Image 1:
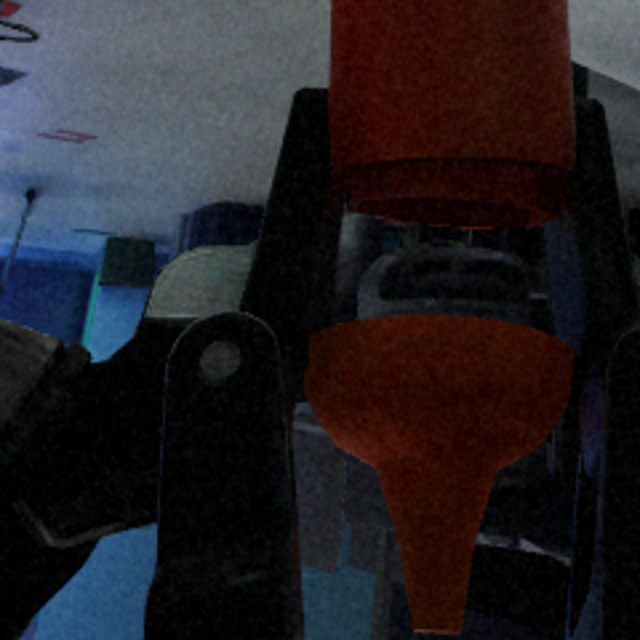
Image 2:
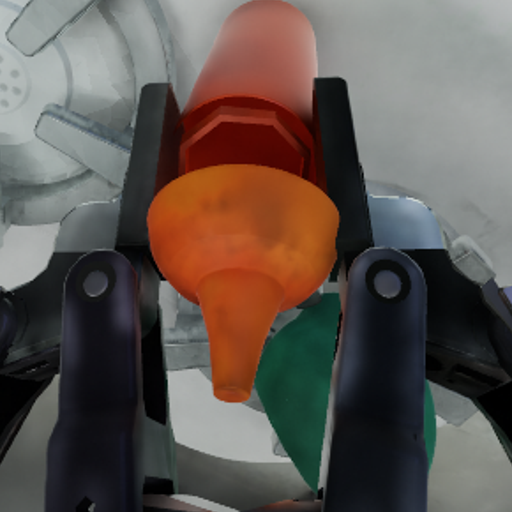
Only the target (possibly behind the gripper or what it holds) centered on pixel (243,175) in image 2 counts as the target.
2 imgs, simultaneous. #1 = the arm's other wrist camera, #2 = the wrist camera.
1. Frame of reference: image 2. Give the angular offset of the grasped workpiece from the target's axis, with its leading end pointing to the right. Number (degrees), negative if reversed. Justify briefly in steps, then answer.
Leading end at (243, 228)
20 mm back along its center line: (241, 334)
If it were straight, that would be at (239, 311)
The difference has a component of 3.4 px to the right
At about 6.57 px/mm, that's 3.4 / 6.57 = 0.5 mm
Its rear end leans asin(0.5 / 20) = 1° that way, so its leading end points to the left
=> -1

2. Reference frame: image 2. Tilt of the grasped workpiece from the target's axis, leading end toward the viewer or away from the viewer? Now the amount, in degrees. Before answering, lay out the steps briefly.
If it were straight, the grasped workpiece would be seen about 37° from end-on
It's seen about 53° from end-on
Its rear end leans 53 - 37 = 16° away from the viewer, so its leading end points toward the viewer
=> 16 degrees toward
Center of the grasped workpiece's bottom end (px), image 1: (437, 355)
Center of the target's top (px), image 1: (450, 213)
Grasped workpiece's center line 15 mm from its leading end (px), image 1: (431, 486)
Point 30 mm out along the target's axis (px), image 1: (436, 459)
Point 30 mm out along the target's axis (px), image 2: (237, 272)
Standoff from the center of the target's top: 18.0 mm
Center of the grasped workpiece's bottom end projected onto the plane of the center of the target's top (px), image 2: (245, 176)
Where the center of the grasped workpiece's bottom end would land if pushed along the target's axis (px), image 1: (445, 212)
